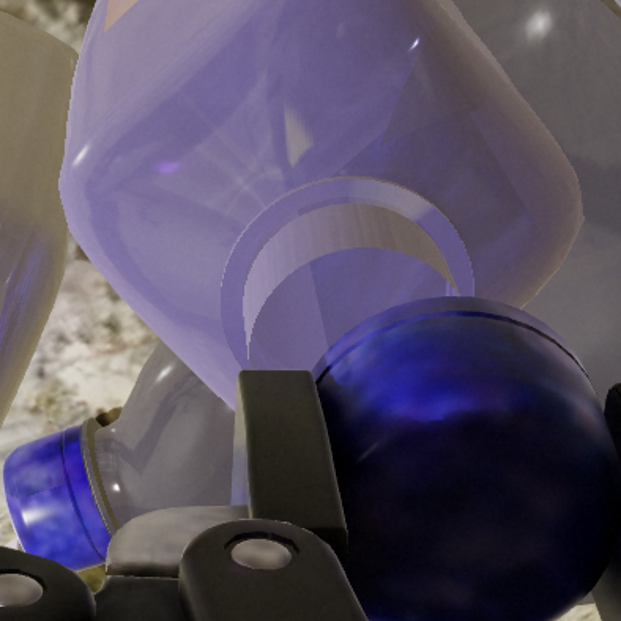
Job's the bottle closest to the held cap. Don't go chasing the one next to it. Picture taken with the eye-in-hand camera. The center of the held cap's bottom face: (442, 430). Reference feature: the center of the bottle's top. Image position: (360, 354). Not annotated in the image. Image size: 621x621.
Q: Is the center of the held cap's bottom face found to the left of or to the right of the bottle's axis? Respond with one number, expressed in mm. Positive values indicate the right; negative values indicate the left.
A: 5.9

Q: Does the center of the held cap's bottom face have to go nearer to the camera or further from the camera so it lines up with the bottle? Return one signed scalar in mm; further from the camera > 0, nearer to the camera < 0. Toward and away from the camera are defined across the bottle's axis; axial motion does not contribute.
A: 0.2

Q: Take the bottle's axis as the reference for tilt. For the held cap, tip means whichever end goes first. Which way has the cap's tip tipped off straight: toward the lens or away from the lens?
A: Toward the lens, by 4°.

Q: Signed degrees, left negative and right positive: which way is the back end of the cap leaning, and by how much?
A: -3°

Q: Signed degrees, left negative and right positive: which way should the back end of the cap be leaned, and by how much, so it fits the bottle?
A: +3°

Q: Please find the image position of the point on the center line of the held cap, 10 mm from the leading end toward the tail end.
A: (455, 483)

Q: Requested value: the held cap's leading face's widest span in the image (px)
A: 305 px

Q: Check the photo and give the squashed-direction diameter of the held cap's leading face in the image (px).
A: 254 px

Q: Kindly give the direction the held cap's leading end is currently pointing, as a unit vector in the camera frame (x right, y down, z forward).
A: [0.03, -0.52, 0.85]

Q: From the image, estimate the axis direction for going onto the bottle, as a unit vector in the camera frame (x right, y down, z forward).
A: [0.01, -0.44, 0.90]

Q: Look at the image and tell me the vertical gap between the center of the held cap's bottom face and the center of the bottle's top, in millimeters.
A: 24.6 mm

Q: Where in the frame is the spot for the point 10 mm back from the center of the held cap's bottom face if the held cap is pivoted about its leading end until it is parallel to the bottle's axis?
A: (458, 475)

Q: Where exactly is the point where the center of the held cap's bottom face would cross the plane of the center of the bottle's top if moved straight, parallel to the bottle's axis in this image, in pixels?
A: (410, 337)

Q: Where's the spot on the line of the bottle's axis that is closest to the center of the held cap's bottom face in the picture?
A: (387, 449)
